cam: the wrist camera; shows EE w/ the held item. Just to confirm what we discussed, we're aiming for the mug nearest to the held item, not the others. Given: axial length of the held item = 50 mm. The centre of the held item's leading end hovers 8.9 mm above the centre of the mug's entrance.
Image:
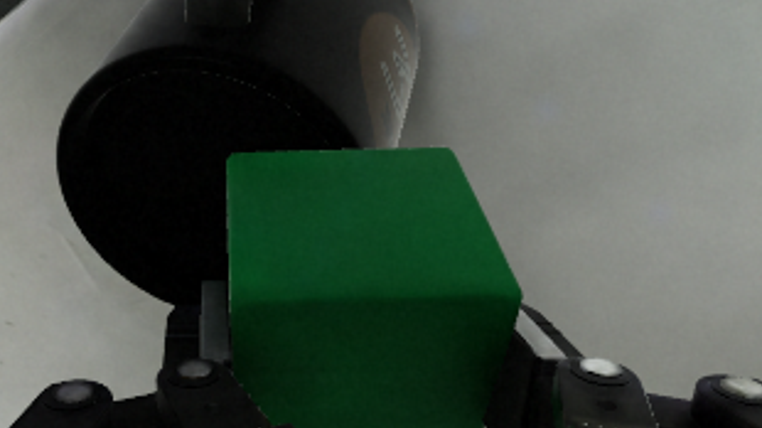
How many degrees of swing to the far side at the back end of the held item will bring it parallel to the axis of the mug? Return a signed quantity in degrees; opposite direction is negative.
8
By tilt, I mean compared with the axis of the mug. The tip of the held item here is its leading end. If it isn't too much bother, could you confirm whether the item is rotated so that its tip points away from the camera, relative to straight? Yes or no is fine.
Yes
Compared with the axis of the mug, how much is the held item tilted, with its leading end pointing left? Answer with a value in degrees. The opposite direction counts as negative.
15
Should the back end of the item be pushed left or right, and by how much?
Left, 15°
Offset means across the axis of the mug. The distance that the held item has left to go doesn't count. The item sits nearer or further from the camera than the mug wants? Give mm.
Nearer, 13.4 mm.
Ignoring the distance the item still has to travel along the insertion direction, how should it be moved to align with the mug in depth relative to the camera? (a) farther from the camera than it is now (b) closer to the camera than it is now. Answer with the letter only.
a
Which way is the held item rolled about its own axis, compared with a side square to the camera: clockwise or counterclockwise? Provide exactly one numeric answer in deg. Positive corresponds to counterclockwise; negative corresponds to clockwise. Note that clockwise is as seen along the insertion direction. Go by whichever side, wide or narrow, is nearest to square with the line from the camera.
-13
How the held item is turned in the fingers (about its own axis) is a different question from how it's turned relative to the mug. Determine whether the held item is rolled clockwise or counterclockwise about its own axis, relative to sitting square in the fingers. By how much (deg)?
counterclockwise, 1 degree
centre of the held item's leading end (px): (332, 237)
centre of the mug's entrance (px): (205, 207)
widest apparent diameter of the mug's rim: 301 px
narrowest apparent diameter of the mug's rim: 225 px
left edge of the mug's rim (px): (67, 154)
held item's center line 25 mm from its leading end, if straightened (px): (311, 310)
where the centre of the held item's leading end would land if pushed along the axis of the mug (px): (338, 214)
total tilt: 17 degrees
